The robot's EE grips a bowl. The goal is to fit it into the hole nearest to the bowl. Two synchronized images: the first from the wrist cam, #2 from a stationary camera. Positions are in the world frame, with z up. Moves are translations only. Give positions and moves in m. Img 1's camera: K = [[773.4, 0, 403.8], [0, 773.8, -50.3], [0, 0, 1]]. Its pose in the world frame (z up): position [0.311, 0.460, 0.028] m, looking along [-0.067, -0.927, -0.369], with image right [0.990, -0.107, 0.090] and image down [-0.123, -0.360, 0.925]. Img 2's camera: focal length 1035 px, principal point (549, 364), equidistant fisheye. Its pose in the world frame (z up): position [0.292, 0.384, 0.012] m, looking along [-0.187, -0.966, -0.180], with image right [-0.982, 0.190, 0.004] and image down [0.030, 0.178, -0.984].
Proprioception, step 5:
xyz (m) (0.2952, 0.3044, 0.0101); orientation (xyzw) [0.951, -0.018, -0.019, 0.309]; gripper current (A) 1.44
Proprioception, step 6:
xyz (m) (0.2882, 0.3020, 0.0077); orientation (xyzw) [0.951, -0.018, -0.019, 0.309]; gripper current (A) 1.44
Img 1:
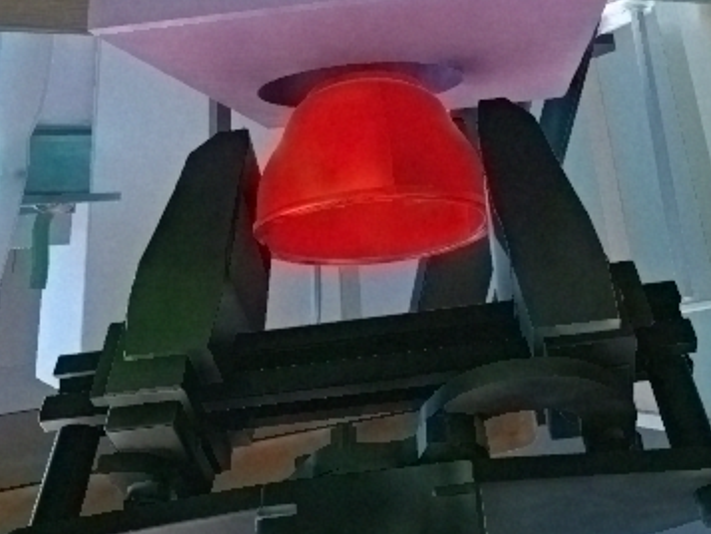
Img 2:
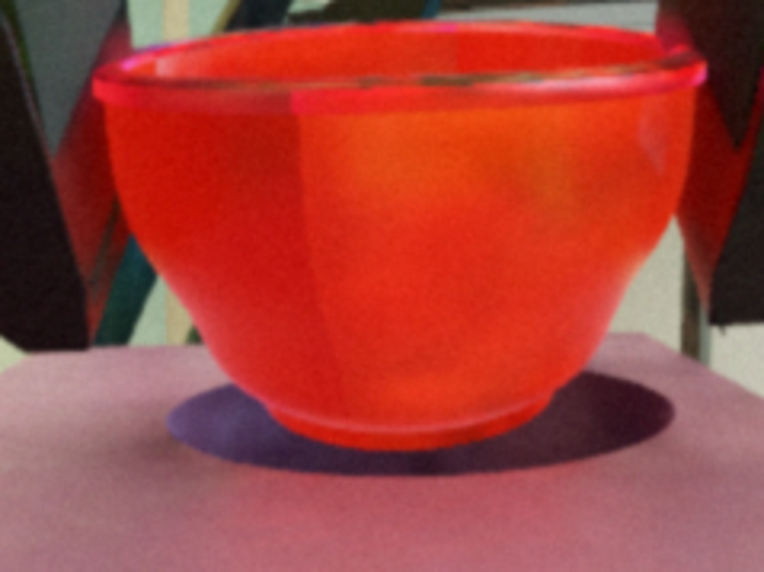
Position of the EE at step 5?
(0.2952, 0.3044, 0.0101)
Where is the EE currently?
(0.2882, 0.3020, 0.0077)
